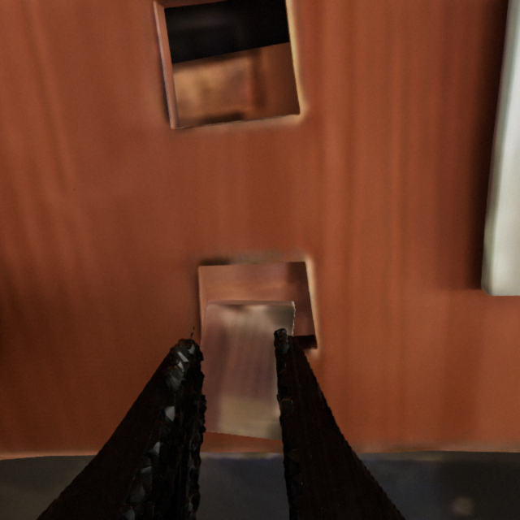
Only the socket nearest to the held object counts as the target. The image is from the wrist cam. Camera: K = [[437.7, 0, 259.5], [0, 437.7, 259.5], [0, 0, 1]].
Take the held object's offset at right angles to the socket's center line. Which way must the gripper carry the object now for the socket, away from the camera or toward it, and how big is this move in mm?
Toward the camera, 0.7 mm.

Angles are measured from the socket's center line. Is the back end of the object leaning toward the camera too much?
Yes
